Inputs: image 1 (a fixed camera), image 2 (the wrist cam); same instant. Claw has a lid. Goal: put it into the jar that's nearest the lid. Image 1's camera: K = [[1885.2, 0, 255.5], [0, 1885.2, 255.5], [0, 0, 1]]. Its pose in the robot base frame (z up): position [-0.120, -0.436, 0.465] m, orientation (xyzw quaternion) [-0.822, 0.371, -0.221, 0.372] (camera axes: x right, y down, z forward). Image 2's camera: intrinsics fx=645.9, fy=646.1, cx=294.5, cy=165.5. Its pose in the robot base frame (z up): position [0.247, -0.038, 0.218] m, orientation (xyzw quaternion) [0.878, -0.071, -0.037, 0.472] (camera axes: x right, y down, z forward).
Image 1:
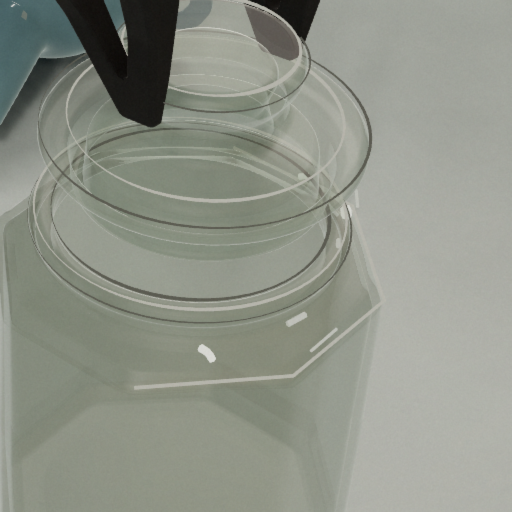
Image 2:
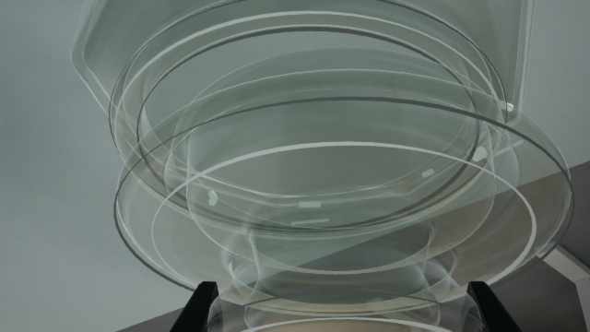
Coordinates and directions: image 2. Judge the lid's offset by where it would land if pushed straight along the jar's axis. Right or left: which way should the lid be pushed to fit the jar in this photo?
It should be pushed to the left.
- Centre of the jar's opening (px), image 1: (189, 208)
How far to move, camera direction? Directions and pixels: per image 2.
3.8 mm away from the camera.
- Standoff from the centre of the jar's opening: 4.6 mm
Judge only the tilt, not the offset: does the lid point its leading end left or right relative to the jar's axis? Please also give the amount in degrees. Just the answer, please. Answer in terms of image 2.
Right, 1°
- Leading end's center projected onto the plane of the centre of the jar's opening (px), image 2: (336, 140)
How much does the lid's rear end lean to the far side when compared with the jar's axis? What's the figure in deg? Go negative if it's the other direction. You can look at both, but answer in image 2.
+1
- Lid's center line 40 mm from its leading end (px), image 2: (341, 320)
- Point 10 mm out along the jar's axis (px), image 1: (191, 181)
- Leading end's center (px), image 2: (337, 156)
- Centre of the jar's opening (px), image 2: (305, 150)
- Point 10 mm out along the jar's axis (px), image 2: (306, 185)
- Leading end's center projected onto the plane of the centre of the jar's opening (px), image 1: (199, 193)
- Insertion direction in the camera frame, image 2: [0.00, -0.83, 0.55]
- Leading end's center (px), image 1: (200, 180)
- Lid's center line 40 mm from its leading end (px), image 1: (210, 69)
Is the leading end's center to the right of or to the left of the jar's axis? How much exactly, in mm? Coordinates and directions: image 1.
Right, 2.5 mm
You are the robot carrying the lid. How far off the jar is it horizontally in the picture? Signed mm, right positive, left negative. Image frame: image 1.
+2.5 mm
